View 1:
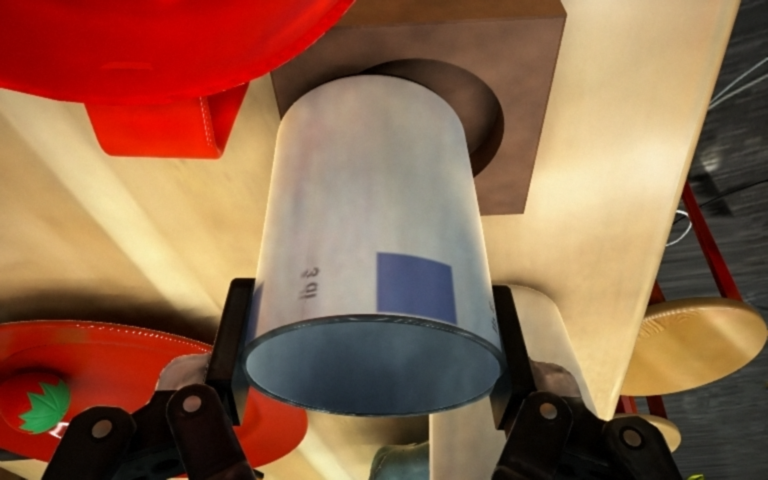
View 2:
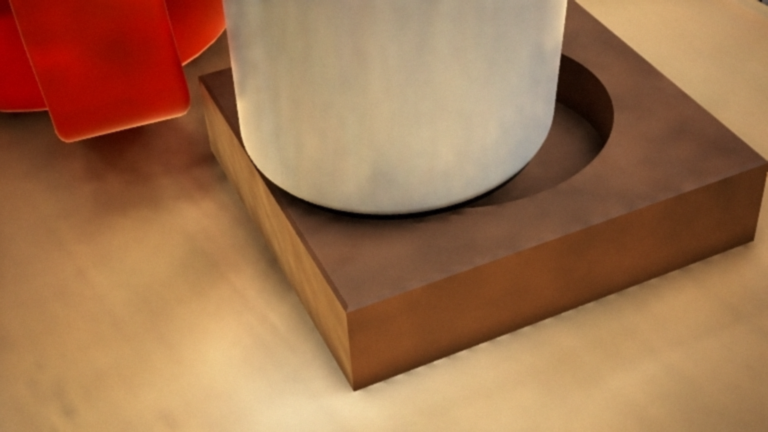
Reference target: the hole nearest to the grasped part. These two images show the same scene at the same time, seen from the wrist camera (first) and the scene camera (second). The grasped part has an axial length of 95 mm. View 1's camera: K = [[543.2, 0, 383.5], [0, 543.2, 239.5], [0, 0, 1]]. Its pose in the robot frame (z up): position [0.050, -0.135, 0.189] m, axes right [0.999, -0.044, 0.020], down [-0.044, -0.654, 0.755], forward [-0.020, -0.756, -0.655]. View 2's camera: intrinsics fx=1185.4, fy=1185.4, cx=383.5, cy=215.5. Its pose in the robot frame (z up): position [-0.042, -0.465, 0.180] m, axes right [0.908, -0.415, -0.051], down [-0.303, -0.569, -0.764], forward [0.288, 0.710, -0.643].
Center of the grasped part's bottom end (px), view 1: (371, 141)
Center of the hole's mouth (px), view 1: (410, 137)
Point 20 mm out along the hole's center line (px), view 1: (413, 172)
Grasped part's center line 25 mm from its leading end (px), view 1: (371, 191)
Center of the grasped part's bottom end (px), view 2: (397, 121)
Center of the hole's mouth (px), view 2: (459, 114)
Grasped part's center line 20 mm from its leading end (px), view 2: (395, 48)
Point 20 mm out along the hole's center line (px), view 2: (458, 39)
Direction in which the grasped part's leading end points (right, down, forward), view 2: [0.03, 0.72, 0.69]
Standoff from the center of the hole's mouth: 2.7 mm
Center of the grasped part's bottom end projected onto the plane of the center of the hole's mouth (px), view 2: (397, 131)
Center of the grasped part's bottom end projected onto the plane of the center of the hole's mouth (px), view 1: (371, 137)
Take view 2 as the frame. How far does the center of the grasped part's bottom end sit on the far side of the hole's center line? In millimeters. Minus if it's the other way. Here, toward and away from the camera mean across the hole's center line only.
-5.8
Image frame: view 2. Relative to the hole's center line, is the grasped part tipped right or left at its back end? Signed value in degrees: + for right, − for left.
1
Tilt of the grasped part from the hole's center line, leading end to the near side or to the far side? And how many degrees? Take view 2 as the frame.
4° to the far side
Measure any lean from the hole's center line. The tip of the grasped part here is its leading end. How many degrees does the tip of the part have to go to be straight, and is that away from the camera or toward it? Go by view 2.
4°, toward the camera
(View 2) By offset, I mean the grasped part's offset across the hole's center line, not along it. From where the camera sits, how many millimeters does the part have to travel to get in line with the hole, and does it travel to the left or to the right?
14.0 mm, to the right
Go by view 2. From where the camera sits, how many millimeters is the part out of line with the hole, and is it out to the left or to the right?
14.0 mm, to the left
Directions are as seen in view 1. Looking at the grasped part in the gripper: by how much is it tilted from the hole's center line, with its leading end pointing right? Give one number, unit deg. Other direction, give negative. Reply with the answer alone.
1
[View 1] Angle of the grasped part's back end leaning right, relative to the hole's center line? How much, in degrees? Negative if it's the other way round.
-1
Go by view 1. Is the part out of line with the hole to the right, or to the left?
left
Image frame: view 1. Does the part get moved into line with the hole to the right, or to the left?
right
